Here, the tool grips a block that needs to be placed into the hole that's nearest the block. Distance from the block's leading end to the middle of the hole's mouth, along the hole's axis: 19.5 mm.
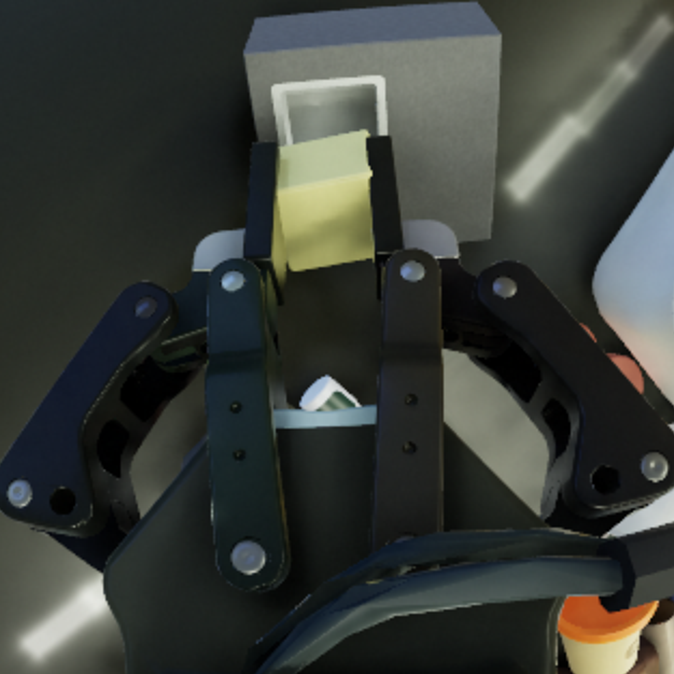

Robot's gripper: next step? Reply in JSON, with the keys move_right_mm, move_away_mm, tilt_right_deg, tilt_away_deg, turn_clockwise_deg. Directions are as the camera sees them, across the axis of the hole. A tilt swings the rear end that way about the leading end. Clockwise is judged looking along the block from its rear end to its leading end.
{"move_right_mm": 1.0, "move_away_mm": -5.3, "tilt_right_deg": 0, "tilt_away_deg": -1, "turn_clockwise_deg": 8}

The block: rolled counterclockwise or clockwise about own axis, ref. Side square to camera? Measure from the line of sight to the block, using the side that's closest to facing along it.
counterclockwise
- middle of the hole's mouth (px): (332, 128)
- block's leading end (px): (329, 178)
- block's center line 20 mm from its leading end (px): (329, 222)
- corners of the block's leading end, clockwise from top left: (268, 147), (368, 127), (386, 206), (294, 223)
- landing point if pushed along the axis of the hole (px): (329, 143)
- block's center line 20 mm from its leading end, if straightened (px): (329, 220)
